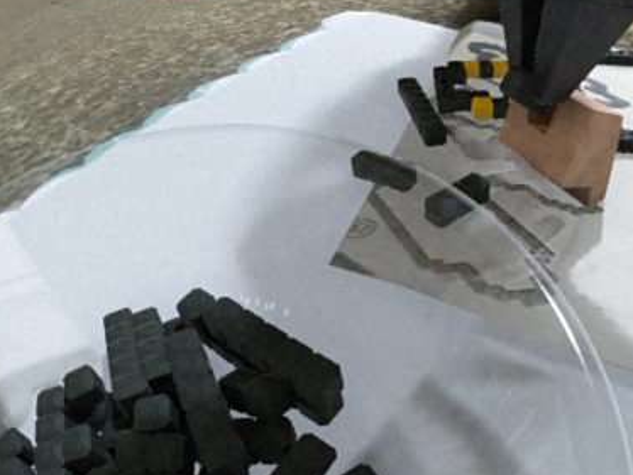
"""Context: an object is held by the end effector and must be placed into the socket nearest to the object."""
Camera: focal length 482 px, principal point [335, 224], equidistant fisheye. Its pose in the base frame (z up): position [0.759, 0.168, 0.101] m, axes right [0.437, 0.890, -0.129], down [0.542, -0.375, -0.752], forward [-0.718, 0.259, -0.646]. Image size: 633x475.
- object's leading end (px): [541, 100]
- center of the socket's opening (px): [540, 113]
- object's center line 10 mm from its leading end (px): [522, 87]
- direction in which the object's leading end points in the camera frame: [0.82, 0.16, 0.55]
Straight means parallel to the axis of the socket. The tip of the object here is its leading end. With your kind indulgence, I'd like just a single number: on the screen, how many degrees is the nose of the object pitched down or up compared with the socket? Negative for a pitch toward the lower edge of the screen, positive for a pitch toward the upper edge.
-15°
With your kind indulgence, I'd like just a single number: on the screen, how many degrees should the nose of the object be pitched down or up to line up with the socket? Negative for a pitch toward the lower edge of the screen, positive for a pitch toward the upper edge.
+15°
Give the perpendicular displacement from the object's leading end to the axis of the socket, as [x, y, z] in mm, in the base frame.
[-0.5, -1.5, -3.8]
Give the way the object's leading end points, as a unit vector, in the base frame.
[0.05, 0.81, -0.58]
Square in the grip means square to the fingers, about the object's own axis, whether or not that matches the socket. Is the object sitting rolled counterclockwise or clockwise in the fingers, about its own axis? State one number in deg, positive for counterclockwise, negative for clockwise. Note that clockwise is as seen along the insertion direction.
-1
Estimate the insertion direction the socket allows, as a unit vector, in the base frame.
[0.00, 0.93, -0.36]
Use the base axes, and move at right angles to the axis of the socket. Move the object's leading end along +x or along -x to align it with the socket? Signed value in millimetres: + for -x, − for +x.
0
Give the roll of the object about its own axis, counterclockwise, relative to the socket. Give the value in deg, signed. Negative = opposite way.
-3
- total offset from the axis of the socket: 4 mm
